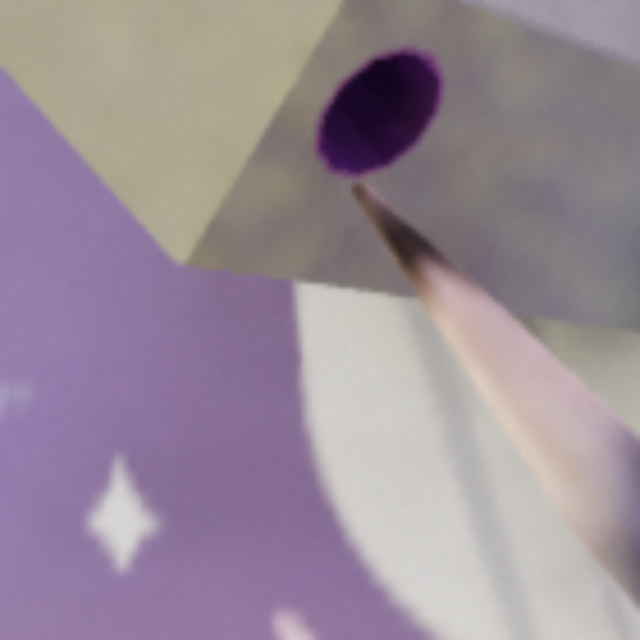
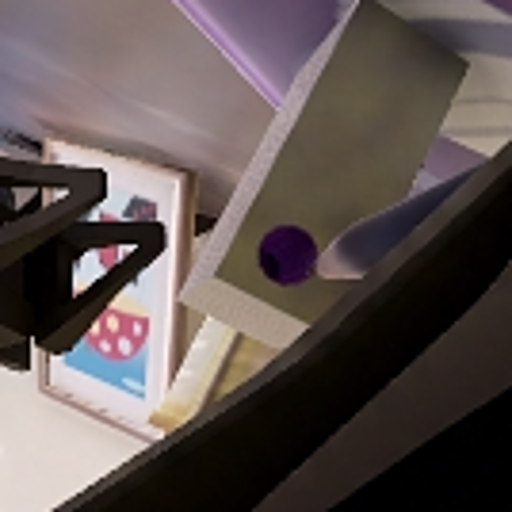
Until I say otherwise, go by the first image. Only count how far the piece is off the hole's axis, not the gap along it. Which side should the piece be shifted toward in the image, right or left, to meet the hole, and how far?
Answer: Right, 4 mm

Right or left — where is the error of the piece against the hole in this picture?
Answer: Left

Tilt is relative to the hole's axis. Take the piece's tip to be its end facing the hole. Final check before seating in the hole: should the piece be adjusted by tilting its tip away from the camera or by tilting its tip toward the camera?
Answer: It should be adjusted by tilting its tip 3° away from the camera.
